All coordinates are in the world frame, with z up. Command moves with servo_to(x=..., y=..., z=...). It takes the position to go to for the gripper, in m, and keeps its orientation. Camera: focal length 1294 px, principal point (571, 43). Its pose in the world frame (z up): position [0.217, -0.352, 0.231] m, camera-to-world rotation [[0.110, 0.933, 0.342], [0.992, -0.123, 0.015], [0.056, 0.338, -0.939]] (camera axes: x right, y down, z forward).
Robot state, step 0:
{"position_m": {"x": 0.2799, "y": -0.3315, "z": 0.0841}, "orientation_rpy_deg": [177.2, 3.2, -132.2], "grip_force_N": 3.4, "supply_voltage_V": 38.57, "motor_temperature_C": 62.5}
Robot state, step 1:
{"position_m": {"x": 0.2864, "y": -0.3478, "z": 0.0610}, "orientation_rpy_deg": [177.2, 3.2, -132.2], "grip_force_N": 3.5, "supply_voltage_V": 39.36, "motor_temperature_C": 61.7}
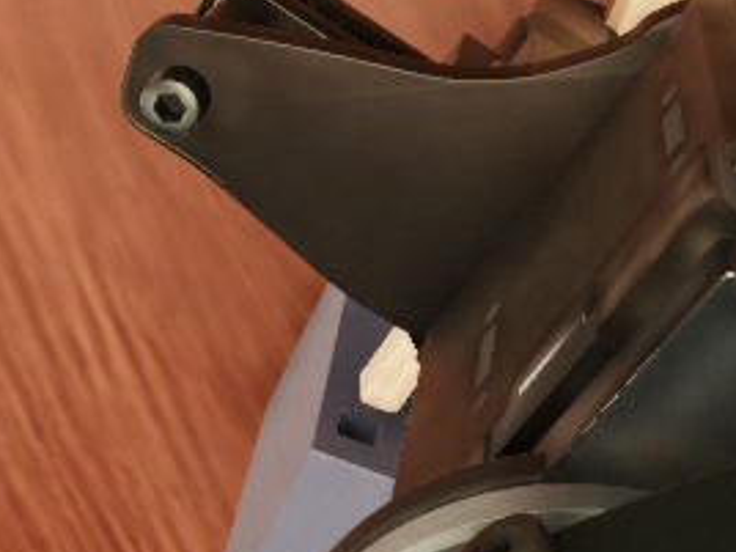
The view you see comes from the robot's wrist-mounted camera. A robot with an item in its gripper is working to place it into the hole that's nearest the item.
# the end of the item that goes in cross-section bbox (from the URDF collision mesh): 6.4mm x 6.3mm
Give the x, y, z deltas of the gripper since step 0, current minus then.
{"x": 0.0065, "y": -0.0163, "z": -0.0231}
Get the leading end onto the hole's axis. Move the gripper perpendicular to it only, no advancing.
servo_to(x=0.2860, y=-0.3484, z=0.0652)
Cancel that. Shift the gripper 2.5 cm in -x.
servo_to(x=0.2614, y=-0.3478, z=0.0610)
